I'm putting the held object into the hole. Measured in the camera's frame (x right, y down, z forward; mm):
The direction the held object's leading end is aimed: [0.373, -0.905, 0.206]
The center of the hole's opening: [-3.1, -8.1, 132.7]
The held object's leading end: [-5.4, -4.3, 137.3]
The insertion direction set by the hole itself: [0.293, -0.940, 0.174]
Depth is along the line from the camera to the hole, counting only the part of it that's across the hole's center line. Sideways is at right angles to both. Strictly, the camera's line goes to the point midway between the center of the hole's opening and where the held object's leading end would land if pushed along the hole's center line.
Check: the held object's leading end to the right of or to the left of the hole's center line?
Left
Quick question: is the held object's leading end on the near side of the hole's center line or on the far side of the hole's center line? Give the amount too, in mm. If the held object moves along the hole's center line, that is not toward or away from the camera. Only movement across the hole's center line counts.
5.4 mm to the far side
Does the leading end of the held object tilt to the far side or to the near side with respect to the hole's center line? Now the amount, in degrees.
2 degrees to the far side
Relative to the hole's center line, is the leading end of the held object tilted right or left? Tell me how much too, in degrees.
5 degrees right
